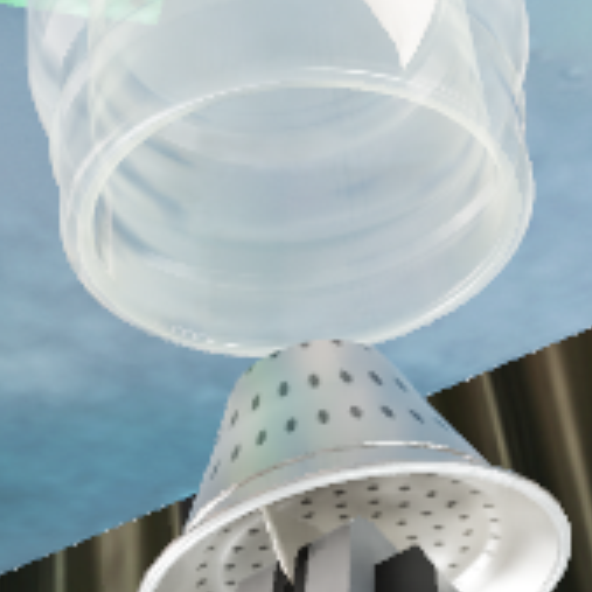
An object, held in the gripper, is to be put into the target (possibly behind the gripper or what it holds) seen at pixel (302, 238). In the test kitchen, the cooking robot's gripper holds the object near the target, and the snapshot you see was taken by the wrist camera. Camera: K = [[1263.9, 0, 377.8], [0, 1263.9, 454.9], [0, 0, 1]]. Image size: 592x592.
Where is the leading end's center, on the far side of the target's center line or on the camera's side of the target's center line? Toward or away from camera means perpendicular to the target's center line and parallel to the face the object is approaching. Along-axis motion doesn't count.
Far side
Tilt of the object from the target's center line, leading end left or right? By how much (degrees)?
Left, 5°
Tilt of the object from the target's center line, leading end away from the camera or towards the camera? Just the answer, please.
Away
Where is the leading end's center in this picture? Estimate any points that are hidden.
(313, 395)
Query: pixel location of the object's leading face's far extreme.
(321, 446)
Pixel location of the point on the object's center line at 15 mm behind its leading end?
(337, 500)
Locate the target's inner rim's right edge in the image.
(507, 215)
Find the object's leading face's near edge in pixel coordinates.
(305, 337)
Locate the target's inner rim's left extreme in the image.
(94, 261)
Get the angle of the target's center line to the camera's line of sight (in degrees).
53°
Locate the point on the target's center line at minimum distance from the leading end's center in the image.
(317, 362)
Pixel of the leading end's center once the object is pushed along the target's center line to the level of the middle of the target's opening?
(299, 275)
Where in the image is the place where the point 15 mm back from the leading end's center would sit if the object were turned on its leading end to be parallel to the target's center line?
(327, 511)
